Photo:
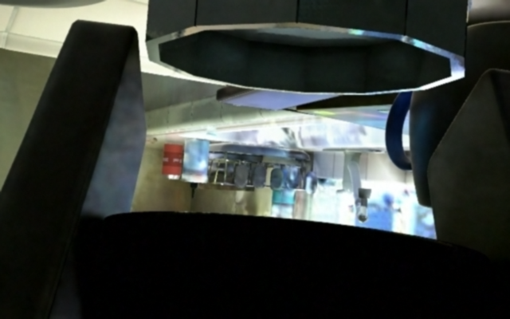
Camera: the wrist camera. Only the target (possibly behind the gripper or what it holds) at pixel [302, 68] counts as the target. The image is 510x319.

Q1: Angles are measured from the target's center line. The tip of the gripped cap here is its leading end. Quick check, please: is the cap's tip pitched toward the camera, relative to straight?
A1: No
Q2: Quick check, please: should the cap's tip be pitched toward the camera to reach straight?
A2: Yes
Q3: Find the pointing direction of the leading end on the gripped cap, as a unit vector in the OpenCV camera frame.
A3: [0.11, -0.96, 0.24]
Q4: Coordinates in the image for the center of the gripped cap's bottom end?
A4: (289, 243)
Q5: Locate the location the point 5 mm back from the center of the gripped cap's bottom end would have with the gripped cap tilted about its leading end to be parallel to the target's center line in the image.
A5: (286, 285)
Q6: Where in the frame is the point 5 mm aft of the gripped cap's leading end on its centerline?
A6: (286, 286)
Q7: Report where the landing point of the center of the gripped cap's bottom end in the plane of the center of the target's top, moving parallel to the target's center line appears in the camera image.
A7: (302, 67)
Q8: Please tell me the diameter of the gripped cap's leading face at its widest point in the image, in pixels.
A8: 390 px
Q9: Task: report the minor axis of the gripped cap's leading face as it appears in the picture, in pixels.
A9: 40 px
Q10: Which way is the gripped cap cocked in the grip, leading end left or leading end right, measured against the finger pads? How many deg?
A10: 0 degrees
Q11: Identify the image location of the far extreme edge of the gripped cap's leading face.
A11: (288, 257)
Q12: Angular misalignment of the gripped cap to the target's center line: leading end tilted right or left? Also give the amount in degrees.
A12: Right, 1 degree
